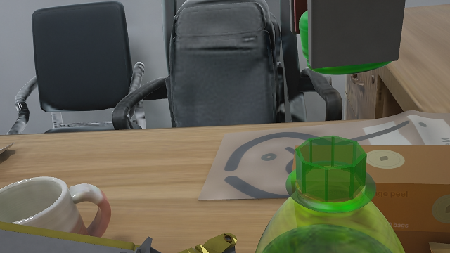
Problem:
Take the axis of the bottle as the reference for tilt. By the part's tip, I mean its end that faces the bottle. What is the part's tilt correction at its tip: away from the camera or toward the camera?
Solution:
The tip needs 1.8° toward the camera.

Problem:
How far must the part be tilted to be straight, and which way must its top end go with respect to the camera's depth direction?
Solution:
1.8 degrees, top end away from the camera

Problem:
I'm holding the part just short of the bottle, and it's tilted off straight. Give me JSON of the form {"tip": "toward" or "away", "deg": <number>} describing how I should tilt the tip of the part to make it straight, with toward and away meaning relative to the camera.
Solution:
{"tip": "toward", "deg": 1.8}

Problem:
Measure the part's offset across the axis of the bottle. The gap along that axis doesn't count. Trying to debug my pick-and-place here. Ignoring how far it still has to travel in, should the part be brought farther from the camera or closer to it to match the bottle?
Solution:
Closer

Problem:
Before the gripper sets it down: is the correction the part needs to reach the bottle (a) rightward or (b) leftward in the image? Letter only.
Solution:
b

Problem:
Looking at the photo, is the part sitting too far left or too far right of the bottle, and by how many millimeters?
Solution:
Too far right, 6.2 mm

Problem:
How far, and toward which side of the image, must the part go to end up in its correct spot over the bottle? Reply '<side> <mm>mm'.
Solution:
left 6.2mm

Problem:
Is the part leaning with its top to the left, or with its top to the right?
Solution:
Top to the left

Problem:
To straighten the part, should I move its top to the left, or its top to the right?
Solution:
Top to the right
